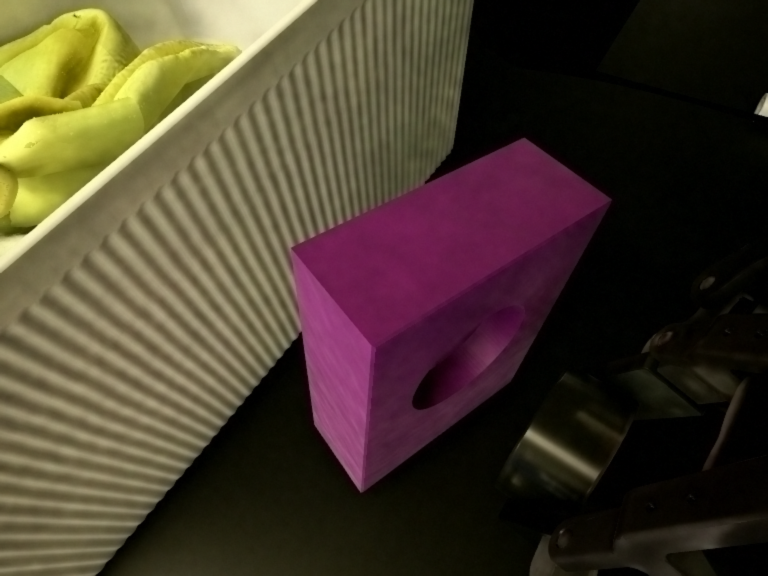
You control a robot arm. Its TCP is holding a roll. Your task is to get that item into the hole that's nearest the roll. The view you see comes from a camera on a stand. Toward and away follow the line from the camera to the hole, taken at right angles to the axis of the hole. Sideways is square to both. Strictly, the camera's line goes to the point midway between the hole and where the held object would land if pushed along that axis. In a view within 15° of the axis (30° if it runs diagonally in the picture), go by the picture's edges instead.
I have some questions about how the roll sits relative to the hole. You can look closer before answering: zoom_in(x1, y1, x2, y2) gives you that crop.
zoom_in(340, 230, 680, 570)
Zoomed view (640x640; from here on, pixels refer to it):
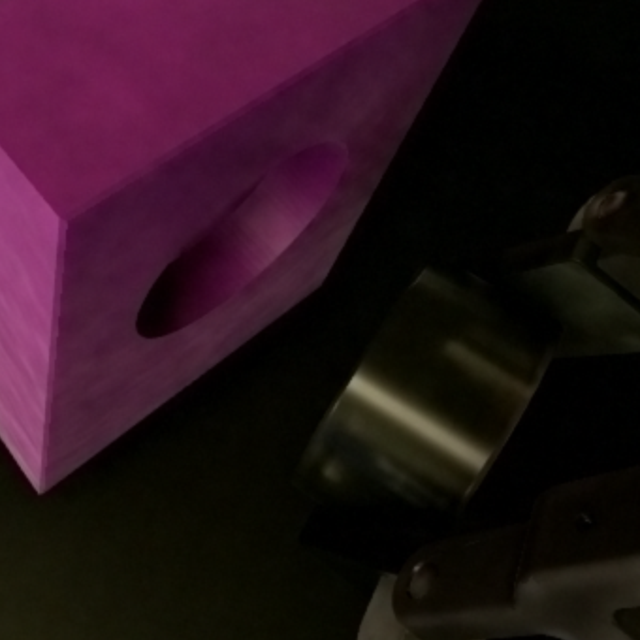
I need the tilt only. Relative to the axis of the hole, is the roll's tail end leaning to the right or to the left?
right
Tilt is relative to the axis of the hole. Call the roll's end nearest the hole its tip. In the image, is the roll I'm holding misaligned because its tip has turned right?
No
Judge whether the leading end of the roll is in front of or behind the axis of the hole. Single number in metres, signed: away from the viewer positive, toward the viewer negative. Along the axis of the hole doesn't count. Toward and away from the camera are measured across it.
0.000
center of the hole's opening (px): (245, 243)
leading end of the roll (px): (362, 366)
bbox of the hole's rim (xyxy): [136, 141, 347, 337]
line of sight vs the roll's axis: 87.0 deg
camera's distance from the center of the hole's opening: 18.1 cm
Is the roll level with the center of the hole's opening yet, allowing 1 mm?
no
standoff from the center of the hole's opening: 0.030 m
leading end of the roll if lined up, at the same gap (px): (361, 367)
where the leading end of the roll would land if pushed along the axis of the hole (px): (246, 242)
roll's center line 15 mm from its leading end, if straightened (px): (428, 436)
